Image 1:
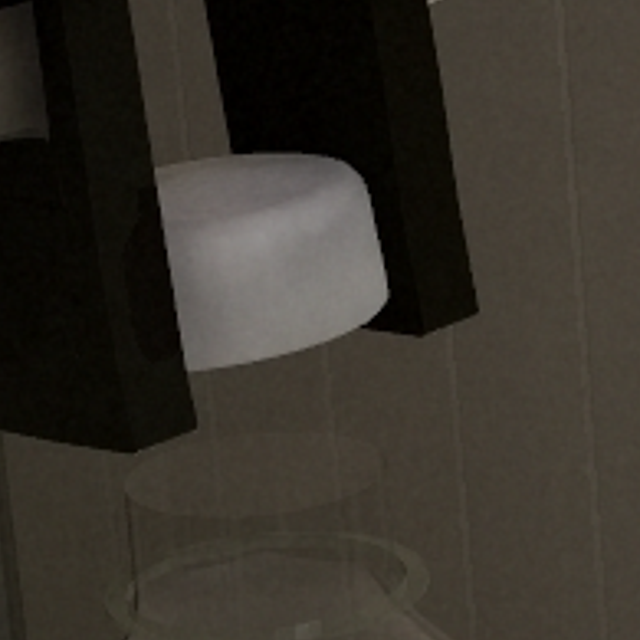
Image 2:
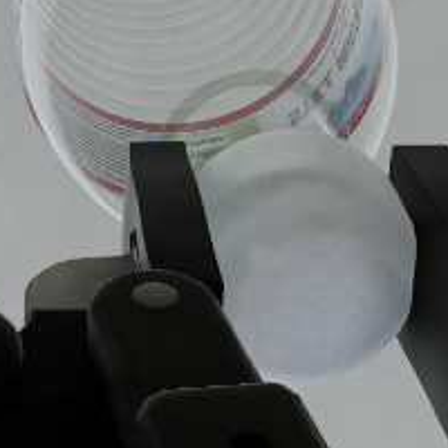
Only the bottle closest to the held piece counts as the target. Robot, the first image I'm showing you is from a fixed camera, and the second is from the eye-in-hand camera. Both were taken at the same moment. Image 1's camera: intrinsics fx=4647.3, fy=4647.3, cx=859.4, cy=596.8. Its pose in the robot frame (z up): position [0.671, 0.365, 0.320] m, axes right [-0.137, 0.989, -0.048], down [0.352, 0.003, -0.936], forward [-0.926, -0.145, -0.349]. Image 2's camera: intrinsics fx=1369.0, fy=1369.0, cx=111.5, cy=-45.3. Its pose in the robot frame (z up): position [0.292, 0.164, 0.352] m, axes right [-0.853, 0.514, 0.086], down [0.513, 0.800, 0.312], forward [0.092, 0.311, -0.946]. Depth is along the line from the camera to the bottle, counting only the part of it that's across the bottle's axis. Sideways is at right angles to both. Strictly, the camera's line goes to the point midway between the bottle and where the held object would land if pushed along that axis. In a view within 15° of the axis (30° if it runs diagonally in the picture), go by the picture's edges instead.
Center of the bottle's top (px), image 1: (255, 473)
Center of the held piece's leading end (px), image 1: (222, 325)
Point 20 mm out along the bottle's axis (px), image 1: (233, 247)
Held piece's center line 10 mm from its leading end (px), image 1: (202, 210)
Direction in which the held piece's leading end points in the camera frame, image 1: [0.13, 0.94, 0.32]
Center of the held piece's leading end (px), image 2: (286, 236)
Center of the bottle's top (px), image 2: (267, 199)
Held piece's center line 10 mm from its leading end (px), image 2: (302, 275)
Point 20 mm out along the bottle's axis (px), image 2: (300, 281)
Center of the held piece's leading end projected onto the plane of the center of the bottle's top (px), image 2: (266, 186)
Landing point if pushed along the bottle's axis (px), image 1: (237, 470)

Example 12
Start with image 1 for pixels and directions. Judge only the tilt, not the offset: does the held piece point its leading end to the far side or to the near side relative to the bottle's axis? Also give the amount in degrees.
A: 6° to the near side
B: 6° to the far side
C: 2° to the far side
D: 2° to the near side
D

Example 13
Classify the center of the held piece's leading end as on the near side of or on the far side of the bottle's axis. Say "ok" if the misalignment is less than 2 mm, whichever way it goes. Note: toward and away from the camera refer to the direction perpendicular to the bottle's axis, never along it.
ok

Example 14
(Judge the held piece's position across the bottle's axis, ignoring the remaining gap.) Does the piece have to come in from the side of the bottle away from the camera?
Yes

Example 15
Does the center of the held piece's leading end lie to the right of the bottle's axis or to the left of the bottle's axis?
Left

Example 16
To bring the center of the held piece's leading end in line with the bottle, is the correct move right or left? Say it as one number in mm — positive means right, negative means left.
2

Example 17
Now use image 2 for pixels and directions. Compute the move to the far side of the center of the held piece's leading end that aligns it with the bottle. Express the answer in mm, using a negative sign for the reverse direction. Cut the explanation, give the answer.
2
